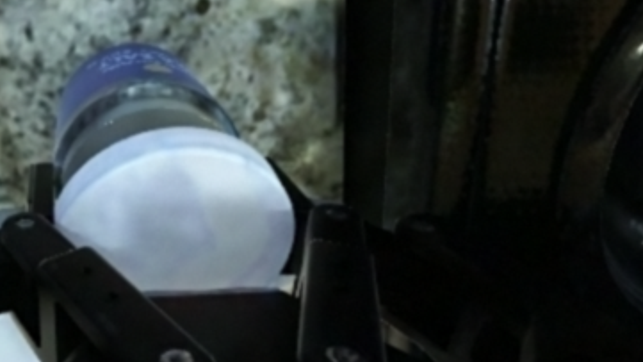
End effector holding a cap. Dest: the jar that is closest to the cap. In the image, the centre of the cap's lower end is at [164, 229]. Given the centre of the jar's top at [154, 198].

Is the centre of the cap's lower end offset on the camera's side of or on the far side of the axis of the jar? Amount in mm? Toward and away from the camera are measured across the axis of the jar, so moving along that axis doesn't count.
2.9 mm to the far side
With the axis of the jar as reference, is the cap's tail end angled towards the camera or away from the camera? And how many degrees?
9° away
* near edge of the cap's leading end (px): [132, 133]
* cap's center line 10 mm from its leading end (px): [171, 253]
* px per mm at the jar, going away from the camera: 2.9
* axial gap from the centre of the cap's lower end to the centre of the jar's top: 14.8 mm
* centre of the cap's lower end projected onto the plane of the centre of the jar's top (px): [156, 206]
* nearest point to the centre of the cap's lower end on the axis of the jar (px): [161, 221]
